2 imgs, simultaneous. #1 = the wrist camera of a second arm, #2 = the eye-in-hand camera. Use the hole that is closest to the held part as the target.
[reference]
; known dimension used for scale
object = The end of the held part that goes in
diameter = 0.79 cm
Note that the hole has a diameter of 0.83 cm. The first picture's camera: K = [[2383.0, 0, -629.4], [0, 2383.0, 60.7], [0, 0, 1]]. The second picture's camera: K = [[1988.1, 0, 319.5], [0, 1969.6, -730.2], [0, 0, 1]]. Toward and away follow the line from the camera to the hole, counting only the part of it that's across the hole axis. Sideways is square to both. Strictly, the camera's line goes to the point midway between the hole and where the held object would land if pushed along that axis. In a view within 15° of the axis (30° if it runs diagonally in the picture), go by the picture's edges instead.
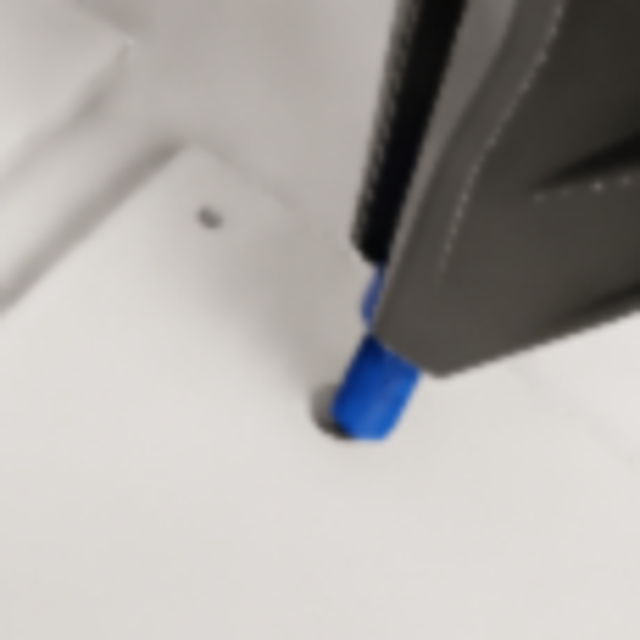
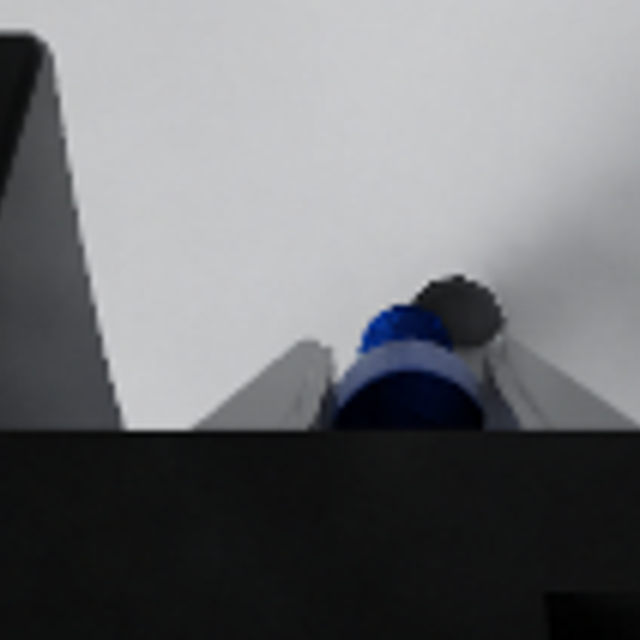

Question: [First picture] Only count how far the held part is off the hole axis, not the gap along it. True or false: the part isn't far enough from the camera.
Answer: True

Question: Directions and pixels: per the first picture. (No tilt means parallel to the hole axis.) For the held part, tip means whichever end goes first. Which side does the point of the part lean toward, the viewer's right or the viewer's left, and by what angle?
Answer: The viewer's right, 6°

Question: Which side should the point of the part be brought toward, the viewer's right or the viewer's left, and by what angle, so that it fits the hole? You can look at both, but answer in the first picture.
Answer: The viewer's left, 6°

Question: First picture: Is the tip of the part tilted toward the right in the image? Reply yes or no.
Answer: yes

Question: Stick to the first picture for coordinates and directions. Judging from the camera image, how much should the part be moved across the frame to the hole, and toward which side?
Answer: 2.4 mm toward the left

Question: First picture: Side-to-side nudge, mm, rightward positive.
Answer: -2.4 mm
